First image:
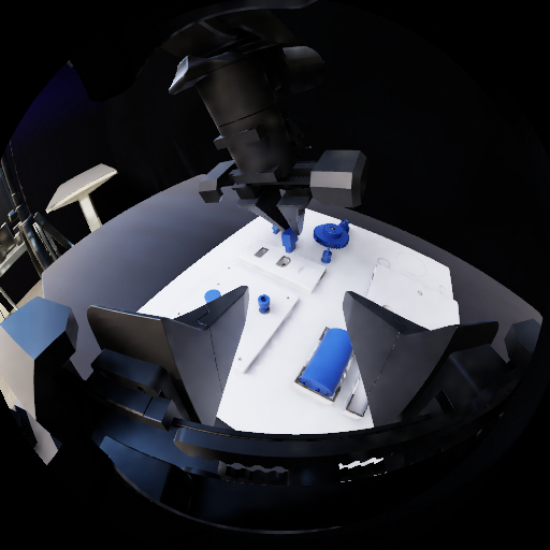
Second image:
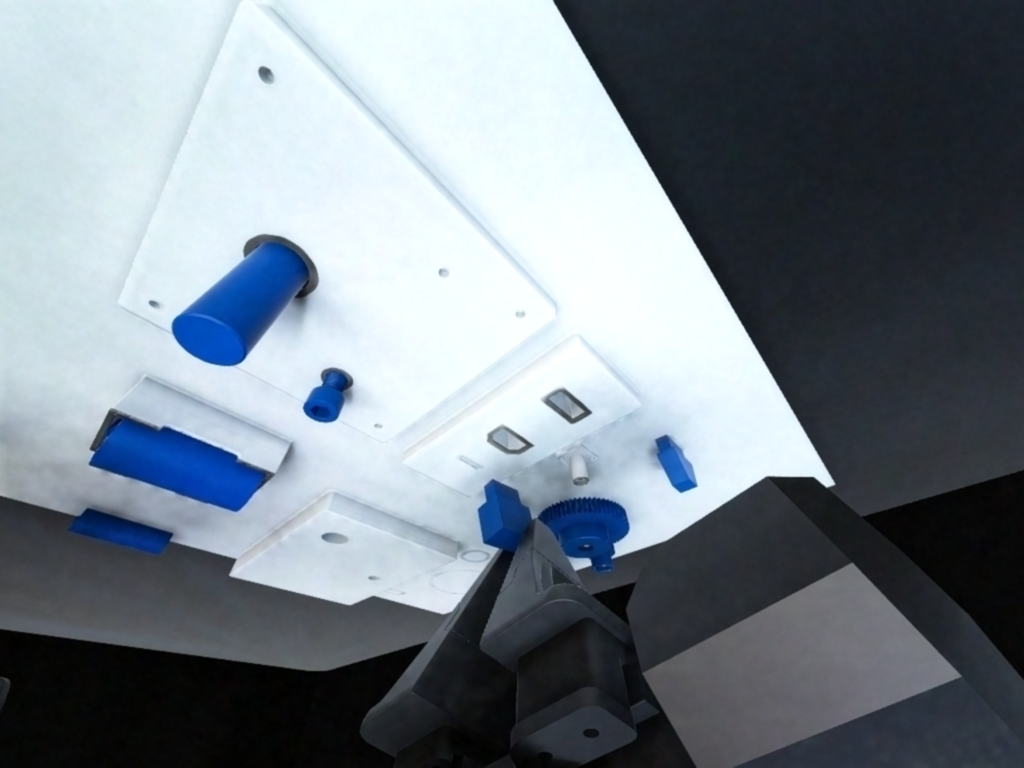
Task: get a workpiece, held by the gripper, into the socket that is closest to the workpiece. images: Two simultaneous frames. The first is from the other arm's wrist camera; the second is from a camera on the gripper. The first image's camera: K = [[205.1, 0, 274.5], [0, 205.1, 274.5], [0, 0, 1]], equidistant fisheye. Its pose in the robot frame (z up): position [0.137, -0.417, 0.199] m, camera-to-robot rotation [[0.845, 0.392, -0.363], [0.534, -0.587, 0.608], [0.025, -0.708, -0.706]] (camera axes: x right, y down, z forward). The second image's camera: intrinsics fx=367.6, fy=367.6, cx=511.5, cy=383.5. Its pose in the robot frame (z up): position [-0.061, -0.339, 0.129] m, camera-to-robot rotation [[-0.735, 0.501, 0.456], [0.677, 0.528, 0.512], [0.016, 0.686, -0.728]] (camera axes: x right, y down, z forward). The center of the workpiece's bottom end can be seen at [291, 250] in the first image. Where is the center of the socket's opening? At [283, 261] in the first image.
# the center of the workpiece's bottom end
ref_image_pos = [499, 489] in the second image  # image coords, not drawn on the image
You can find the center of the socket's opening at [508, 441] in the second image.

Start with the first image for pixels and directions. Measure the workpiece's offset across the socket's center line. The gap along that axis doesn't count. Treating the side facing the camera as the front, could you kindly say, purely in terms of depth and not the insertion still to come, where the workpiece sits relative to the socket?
In front of it

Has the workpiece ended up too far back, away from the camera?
No

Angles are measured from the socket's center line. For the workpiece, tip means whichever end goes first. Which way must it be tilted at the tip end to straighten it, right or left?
left

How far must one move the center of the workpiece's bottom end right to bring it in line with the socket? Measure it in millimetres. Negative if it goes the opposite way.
-8

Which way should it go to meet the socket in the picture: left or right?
Left

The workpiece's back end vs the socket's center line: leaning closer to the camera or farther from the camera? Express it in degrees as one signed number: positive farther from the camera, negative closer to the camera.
8

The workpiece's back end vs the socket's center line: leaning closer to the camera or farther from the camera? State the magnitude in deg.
8° farther
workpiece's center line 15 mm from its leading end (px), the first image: [290, 239]
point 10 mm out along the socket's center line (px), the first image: [284, 256]
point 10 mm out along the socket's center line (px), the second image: [508, 458]
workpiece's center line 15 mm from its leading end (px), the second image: [506, 517]
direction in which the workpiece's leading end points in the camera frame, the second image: [-0.21, -0.58, 0.78]
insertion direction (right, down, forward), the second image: [-0.02, -0.69, 0.73]
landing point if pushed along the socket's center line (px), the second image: [500, 450]
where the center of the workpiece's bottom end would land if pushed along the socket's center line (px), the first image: [290, 262]

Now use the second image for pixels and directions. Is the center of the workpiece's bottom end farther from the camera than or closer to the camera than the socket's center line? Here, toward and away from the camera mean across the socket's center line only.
farther

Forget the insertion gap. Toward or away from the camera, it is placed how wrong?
Too far away from the camera
